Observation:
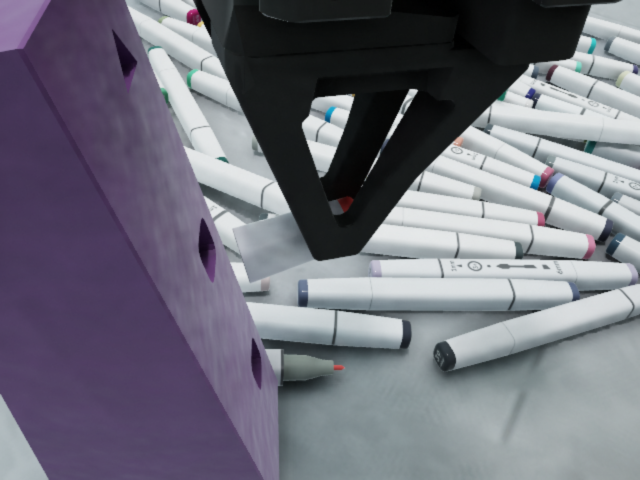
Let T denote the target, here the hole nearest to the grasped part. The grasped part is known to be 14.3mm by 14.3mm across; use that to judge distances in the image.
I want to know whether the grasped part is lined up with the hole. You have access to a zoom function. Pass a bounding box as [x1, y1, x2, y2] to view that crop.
[130, 180, 310, 360]
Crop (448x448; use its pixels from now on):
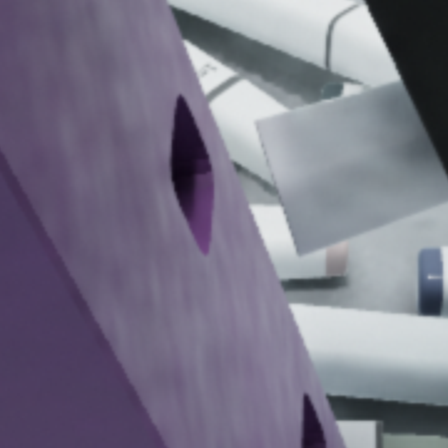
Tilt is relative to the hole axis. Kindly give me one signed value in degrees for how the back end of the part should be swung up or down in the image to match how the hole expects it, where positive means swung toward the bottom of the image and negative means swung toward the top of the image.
+9.1°
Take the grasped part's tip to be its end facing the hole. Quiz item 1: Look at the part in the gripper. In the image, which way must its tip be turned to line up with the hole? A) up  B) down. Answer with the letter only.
A
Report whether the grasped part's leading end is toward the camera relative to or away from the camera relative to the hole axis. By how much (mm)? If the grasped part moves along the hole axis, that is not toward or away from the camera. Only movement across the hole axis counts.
Toward, 3.0 mm
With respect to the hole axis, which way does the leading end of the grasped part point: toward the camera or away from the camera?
Toward
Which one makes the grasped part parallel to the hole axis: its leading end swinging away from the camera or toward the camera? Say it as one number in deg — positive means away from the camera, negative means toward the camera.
11.9
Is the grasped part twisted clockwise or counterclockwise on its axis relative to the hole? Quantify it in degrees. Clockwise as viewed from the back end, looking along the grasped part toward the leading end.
Counterclockwise, 4.6 deg
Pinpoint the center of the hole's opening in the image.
[193, 175]
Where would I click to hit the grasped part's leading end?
[276, 189]
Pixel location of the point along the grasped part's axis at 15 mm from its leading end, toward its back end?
[394, 151]
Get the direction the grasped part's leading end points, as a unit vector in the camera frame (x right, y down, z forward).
[-0.94, 0.31, -0.14]
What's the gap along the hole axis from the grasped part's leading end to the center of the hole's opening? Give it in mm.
10.4 mm
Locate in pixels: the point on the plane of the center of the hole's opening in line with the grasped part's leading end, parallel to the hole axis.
[191, 203]
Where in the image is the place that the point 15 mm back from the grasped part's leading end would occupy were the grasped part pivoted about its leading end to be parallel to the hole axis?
[399, 170]
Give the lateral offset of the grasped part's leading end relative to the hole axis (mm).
4.5 mm
